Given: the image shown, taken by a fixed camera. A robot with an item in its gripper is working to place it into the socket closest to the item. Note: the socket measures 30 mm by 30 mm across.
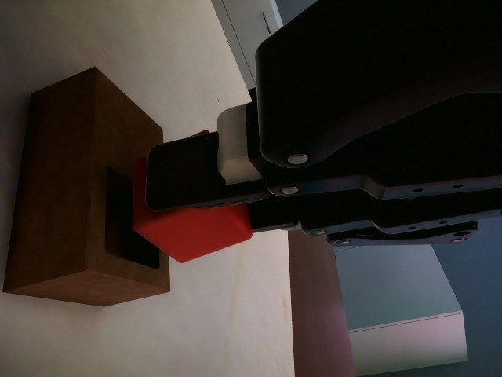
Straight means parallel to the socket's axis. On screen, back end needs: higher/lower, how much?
Lower, 5°
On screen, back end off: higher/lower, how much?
Higher, 5°
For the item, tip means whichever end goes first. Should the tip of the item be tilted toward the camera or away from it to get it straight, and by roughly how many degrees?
Away from the camera, 3°
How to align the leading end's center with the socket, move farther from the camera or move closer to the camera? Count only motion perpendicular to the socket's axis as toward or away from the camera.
Closer
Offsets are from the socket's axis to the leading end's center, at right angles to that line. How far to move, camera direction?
3.6 mm toward the camera.
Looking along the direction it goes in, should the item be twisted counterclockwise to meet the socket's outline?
Yes.
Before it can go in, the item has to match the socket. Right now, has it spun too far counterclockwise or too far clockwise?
clockwise
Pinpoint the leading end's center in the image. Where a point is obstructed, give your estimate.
(156, 213)
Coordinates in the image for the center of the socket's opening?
(134, 220)
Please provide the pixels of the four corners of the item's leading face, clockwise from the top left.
(132, 159), (176, 201), (180, 265), (129, 229)
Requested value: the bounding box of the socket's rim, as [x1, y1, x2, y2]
[104, 164, 159, 270]
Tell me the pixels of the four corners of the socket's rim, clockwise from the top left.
(106, 164), (157, 196), (159, 270), (104, 252)
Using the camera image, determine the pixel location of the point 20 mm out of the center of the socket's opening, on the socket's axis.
(185, 205)
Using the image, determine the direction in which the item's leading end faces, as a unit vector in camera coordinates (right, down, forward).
[-0.91, 0.35, 0.20]
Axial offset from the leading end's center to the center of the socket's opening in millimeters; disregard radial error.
6.9 mm
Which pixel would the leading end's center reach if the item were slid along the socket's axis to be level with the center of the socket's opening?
(140, 218)
